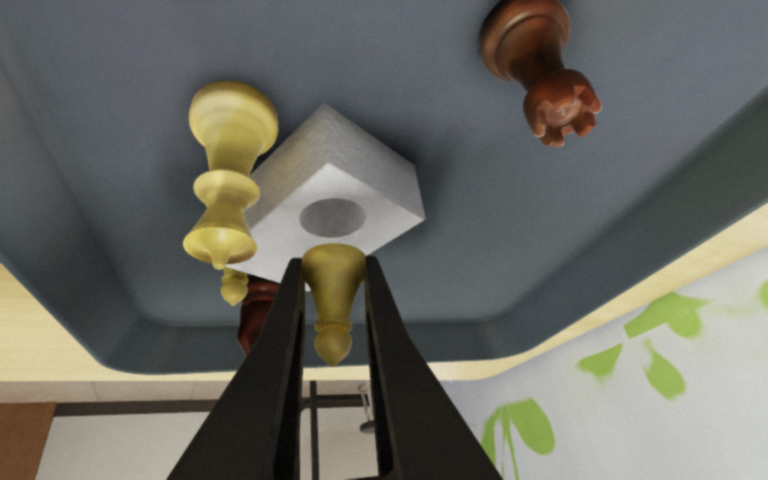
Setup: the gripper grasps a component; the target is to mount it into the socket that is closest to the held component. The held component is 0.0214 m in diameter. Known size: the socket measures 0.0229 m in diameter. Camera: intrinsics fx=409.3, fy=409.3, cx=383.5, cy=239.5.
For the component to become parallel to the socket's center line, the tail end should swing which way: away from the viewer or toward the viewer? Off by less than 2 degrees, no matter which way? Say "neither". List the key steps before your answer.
If it were straight, the component would be seen about 59° from end-on
It's seen about 59° from end-on
Its tail end leans 59 - 59 = 0°
=> neither
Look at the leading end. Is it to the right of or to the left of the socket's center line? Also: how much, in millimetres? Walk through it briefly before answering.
Leading end at (334,260), socket at (333,219)
Gap along the axis ≈ 16.6 mm
Pushed straight in, it lands at (332,219)
Its miss has a component of 0.9 px to the left
Scale that way ≈ 2.91 px/mm
Offset = 0.9 / 2.91 = 0.3 mm
=> Left, 0.3 mm
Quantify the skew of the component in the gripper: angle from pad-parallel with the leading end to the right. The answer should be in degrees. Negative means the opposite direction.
1
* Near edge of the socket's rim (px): (331,198)
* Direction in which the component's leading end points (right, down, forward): [-0.05, -0.83, 0.56]
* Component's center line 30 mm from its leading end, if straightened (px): (340,351)
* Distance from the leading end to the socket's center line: 0.4 mm
